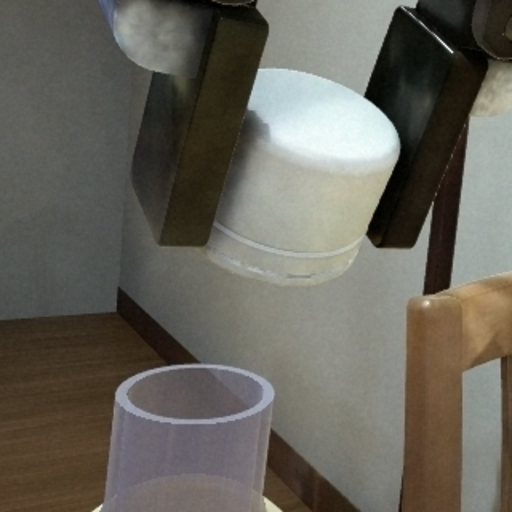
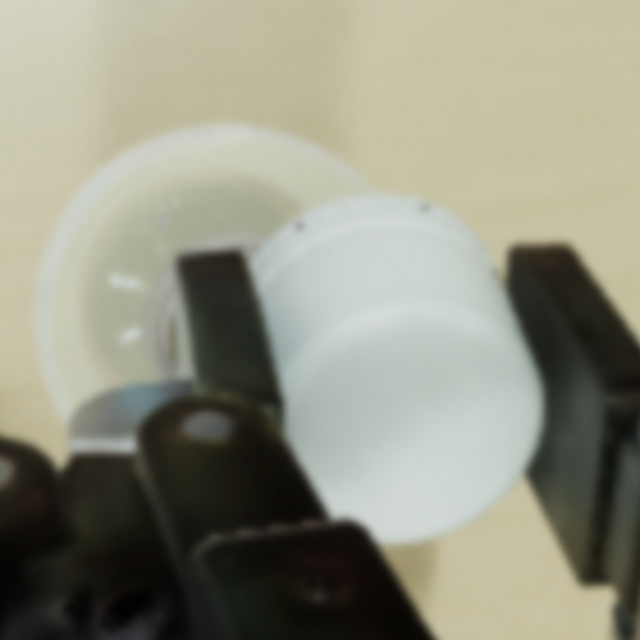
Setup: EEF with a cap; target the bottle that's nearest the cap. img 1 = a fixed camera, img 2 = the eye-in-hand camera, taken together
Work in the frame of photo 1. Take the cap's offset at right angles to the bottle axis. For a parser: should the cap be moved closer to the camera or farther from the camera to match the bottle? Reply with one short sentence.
It should be moved closer to the camera.

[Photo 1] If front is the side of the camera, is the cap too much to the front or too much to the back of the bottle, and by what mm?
Too much to the back, 8 mm.

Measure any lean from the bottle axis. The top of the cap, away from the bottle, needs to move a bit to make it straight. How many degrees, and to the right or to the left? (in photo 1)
11° to the left

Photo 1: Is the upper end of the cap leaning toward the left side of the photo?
No

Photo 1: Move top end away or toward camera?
away

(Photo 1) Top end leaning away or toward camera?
toward

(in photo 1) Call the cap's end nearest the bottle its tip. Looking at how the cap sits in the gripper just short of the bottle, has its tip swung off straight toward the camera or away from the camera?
Its tip has swung 24° away from the camera.

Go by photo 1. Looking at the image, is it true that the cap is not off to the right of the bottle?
No

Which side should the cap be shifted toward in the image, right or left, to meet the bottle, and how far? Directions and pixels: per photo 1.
Left, 9 mm

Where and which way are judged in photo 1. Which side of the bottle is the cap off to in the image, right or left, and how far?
Right, 9 mm
